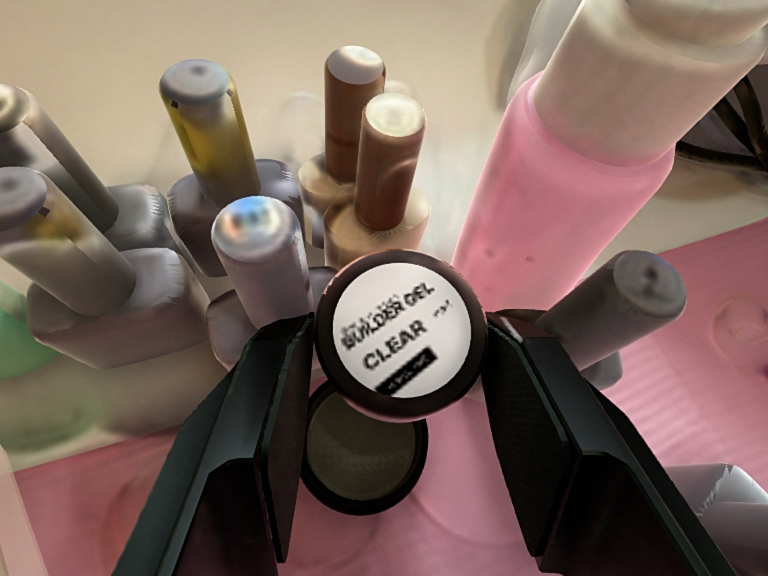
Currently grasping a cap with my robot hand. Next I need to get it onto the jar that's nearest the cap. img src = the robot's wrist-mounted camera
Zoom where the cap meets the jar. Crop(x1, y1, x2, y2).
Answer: crop(140, 106, 610, 576)
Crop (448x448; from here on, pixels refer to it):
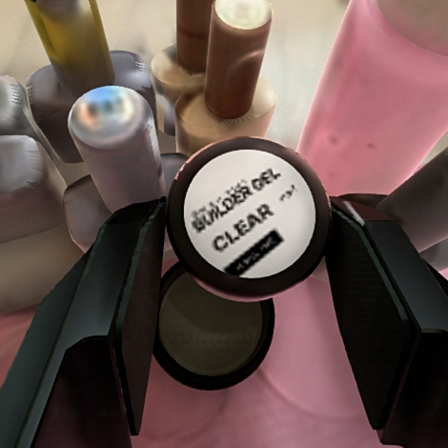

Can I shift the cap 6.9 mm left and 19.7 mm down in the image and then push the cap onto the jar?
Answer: No. Swing the cap's top 3 deg right and 6 deg up in the image, pivoting on its leading end. Then make that move, and guide it straight on.
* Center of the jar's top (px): [213, 312]
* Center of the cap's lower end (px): [245, 225]
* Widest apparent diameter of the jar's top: 133 px
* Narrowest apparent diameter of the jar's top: 126 px
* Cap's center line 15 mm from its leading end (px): [250, 211]
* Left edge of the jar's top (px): [148, 311]
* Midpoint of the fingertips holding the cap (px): [243, 207]
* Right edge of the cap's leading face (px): [317, 227]

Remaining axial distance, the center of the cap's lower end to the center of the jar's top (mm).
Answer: Unclear when looking along the axis: probably 9 to 21 mm. A side view would help.
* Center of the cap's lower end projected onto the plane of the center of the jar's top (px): [239, 239]
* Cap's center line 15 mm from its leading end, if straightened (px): [254, 205]
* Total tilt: 6 deg
